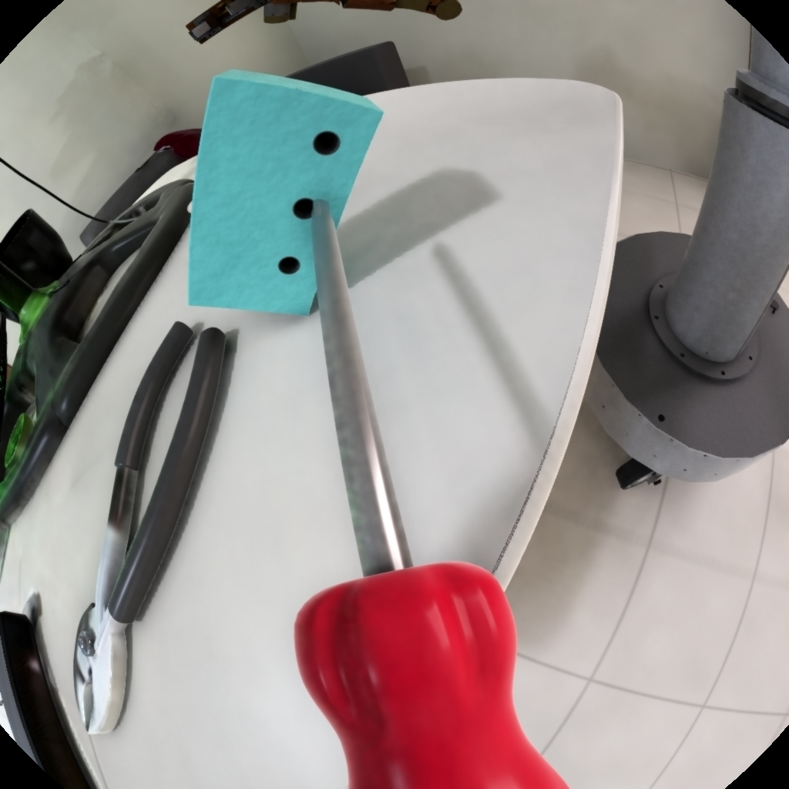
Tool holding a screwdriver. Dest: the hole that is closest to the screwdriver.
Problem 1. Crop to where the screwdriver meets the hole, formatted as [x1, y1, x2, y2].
[260, 140, 400, 280]
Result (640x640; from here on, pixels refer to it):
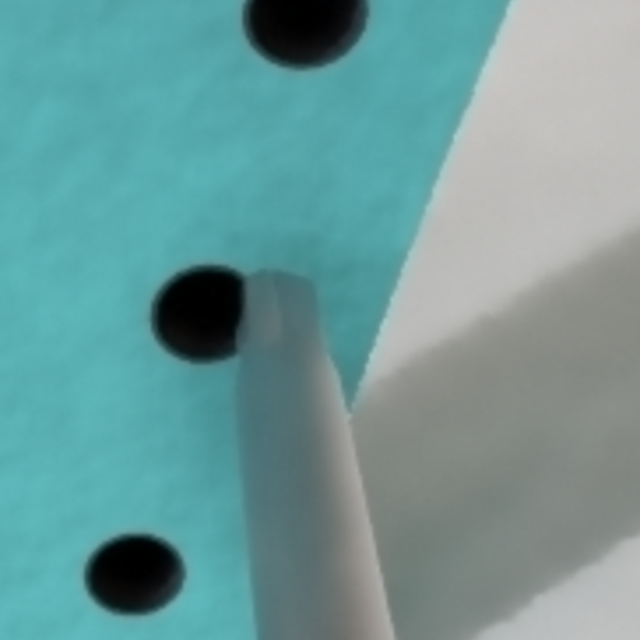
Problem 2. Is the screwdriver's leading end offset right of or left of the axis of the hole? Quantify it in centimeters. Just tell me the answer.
Right, 0.43 cm
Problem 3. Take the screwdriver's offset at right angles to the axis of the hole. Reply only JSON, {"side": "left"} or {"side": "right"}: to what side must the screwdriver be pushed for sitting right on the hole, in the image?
{"side": "left"}
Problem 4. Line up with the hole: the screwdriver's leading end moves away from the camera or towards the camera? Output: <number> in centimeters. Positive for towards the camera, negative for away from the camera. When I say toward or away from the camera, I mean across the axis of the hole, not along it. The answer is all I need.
-0.59
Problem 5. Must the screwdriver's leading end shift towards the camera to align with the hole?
No
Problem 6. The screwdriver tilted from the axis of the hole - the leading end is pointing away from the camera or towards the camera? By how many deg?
Away, 1°
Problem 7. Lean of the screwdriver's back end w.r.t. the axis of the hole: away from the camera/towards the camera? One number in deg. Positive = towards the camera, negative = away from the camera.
1
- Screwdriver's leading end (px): [270, 277]
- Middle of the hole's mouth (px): [206, 314]
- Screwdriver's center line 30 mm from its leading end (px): [305, 526]
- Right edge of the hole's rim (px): [257, 308]
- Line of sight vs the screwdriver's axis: 23°
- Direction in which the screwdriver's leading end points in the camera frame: [-0.22, -0.81, 0.55]
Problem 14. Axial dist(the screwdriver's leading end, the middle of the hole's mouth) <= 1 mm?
No
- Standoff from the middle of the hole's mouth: 0.80 cm
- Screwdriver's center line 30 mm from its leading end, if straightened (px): [308, 538]
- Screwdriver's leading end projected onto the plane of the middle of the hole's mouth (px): [263, 228]
